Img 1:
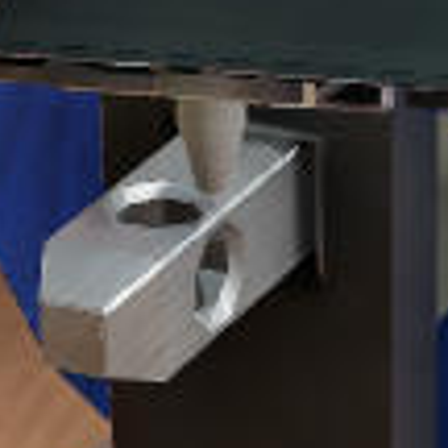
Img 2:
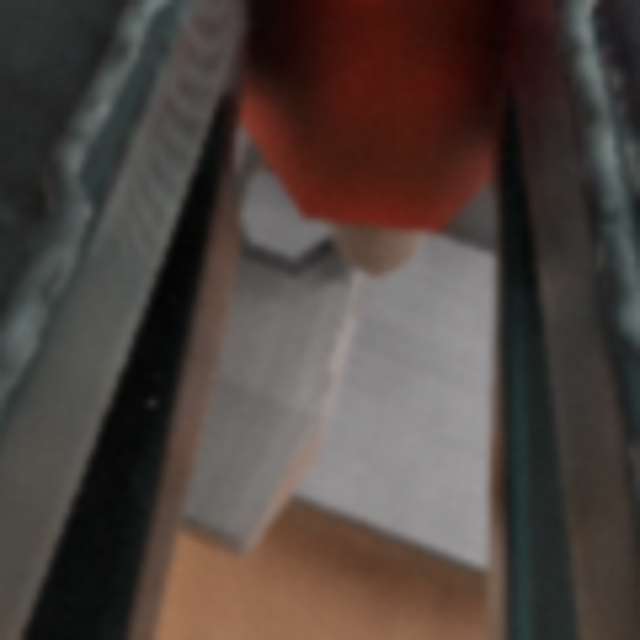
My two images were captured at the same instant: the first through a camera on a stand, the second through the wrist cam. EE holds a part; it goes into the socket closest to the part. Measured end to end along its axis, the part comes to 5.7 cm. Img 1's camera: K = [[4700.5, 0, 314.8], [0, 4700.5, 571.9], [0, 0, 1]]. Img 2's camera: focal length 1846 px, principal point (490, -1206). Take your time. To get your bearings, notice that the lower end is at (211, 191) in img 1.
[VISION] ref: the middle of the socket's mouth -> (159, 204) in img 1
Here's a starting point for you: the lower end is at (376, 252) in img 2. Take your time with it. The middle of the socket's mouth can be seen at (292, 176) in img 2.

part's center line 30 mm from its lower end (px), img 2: (390, 27)

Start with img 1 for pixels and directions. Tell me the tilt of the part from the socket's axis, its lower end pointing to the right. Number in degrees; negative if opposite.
-1.2

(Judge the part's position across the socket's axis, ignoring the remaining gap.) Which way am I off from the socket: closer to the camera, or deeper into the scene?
Closer to the camera.

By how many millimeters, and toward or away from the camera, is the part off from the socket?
5.3 mm toward the camera.
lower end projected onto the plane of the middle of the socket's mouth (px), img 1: (212, 229)

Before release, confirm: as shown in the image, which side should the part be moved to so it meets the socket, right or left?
Left

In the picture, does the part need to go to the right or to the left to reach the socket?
It needs to go to the left.
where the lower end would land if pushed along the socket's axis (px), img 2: (375, 266)

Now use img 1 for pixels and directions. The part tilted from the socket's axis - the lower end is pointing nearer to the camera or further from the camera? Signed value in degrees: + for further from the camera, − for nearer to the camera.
-5.4

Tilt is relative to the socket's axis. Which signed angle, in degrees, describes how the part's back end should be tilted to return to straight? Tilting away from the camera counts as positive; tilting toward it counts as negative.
-5.4°
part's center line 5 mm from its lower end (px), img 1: (211, 133)
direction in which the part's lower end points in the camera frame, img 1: [-0.01, 0.92, 0.39]
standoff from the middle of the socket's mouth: 3.4 mm
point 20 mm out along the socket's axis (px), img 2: (287, 75)

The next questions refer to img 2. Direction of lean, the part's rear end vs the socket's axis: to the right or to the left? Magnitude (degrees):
right, 0.1°

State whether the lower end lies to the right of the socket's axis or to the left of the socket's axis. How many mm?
right, 5.3 mm

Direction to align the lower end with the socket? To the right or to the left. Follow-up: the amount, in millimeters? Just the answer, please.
left, 5.3 mm
